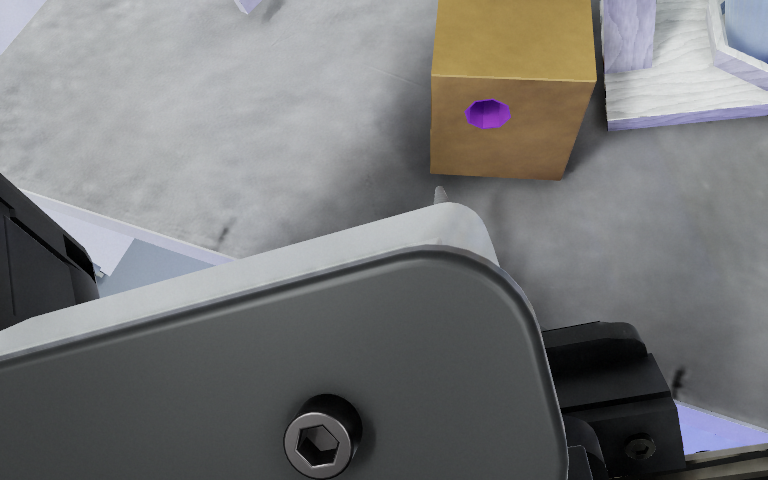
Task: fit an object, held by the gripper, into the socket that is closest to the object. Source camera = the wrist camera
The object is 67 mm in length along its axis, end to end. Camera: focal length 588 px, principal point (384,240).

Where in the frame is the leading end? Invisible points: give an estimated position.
(439,187)

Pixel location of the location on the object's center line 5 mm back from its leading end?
(440,198)

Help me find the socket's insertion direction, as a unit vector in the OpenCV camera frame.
[0.11, -0.88, 0.47]

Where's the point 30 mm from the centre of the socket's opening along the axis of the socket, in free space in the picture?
(485,178)

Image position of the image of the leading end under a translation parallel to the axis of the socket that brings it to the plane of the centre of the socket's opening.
(443,131)

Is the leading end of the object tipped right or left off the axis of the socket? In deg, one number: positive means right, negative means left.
-12

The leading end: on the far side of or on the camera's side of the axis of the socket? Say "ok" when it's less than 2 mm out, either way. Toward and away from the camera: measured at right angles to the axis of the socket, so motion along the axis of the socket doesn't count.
far side

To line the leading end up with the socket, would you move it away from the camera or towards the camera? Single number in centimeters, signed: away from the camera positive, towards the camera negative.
-1.09
